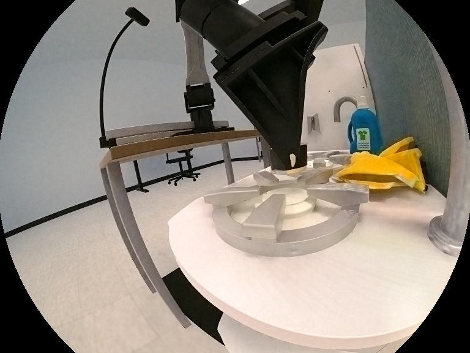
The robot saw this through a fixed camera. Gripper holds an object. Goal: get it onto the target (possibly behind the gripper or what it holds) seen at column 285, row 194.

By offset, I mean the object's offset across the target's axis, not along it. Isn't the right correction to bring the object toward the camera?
Yes
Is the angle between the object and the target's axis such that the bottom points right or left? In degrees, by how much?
1 degree right
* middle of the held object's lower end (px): [288, 171]
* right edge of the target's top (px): [309, 192]
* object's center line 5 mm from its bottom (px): [288, 165]
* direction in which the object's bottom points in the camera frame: [0.18, 0.97, 0.17]
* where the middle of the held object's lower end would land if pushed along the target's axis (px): [290, 191]
